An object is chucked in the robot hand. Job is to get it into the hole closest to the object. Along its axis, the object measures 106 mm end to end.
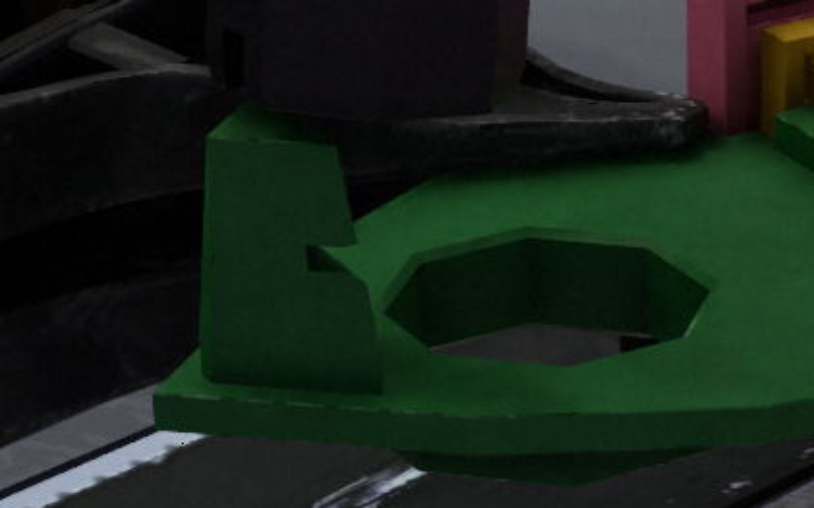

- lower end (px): (365, 88)
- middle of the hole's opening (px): (549, 295)
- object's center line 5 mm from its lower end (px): (366, 53)
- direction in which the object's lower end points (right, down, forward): [-0.07, 0.95, 0.29]
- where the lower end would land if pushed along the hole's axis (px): (379, 341)
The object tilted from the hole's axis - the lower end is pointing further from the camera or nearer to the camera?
nearer
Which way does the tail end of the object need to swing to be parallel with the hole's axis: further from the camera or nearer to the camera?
nearer
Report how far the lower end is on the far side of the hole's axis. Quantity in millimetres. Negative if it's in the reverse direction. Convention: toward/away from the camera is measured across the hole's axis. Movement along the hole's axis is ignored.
-13.3
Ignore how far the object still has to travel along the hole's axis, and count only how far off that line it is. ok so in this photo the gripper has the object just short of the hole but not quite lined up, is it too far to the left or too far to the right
too far to the left
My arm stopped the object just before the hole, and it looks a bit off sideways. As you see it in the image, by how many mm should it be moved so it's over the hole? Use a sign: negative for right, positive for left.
-24.8 mm
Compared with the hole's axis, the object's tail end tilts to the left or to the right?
right
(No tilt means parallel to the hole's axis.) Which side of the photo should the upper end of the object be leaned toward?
The left.
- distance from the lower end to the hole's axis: 28.1 mm
